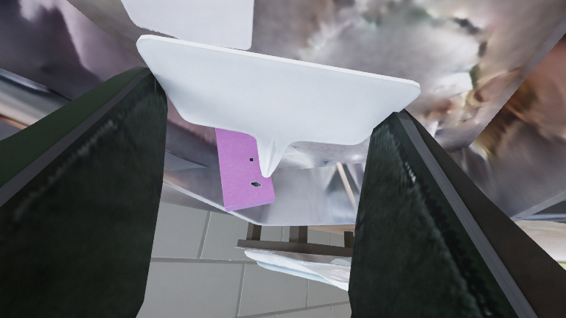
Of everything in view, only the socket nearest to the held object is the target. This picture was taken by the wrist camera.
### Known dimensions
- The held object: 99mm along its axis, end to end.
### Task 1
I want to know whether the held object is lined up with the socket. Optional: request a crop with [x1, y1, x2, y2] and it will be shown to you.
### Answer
[200, 130, 300, 230]
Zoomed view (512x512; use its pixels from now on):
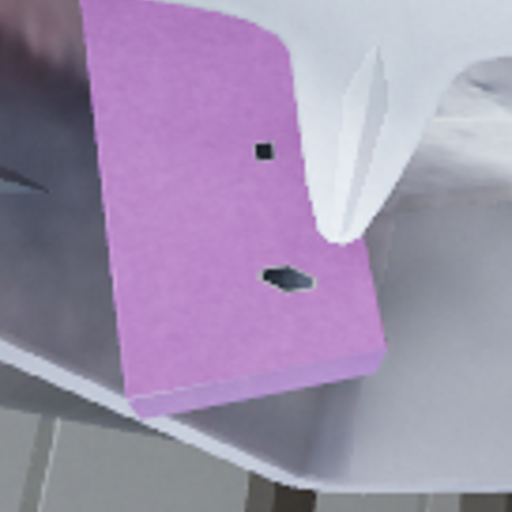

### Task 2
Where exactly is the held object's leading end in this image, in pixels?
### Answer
(338, 239)

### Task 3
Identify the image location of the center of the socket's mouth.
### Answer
(287, 278)

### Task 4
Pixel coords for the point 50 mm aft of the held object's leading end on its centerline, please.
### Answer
(367, 95)

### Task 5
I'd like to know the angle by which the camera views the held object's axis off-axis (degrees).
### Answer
14 degrees

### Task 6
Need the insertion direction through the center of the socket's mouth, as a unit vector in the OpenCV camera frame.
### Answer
[-0.14, 0.39, 0.91]

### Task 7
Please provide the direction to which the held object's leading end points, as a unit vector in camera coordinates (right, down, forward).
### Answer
[-0.13, 0.33, 0.94]

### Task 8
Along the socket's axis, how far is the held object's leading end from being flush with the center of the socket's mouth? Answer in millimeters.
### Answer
23.3 mm

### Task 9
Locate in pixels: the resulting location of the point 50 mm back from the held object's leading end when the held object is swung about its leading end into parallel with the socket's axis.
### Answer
(376, 57)

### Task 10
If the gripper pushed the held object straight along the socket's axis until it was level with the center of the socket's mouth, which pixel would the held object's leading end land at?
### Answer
(327, 287)

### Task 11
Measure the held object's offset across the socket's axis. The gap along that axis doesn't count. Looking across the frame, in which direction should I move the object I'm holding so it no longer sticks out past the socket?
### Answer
To the left.

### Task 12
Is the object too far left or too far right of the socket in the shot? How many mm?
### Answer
Right, 6.2 mm

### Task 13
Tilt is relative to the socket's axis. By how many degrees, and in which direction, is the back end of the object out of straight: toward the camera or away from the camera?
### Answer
4°, toward the camera
